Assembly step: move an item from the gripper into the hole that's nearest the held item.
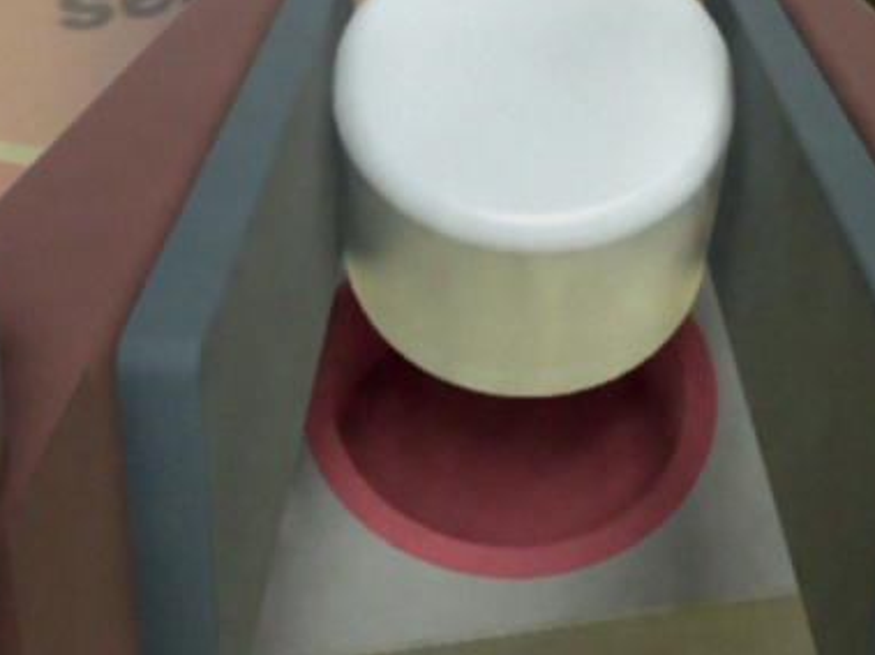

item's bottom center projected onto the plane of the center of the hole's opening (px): (511, 399)
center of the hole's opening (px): (508, 381)
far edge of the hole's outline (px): (520, 239)
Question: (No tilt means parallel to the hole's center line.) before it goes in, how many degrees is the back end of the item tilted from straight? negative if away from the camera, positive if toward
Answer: +4°
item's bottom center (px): (524, 236)
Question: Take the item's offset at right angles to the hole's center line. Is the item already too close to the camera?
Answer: Yes
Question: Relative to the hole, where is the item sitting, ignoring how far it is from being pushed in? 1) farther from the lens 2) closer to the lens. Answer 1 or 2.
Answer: 2
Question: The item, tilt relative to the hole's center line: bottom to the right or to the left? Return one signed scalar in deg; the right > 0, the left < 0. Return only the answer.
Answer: 1
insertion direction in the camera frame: [-0.03, 0.63, 0.78]
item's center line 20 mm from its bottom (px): (534, 65)
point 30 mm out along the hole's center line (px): (526, 160)
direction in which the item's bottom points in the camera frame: [-0.01, 0.57, 0.82]
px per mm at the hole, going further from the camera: 10.0
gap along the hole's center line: 23 mm
